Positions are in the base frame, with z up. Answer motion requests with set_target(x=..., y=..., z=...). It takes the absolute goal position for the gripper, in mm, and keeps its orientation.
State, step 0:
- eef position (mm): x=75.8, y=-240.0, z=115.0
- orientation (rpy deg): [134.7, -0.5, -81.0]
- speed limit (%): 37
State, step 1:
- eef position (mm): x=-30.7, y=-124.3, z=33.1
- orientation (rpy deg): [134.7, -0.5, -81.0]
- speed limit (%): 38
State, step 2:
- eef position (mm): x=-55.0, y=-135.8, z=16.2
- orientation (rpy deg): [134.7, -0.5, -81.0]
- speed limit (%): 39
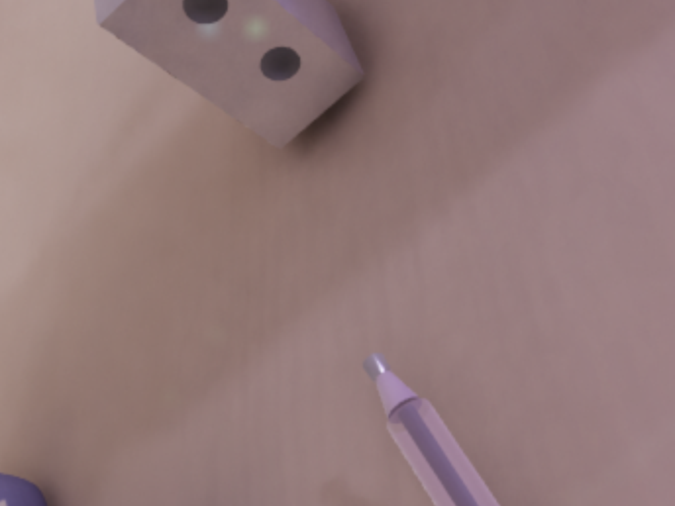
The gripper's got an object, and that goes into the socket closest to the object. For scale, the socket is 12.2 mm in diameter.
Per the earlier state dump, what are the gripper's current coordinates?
x=-55.0, y=-135.8, z=16.2

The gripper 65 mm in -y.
set_target(x=-55.0, y=-200.8, z=16.2)
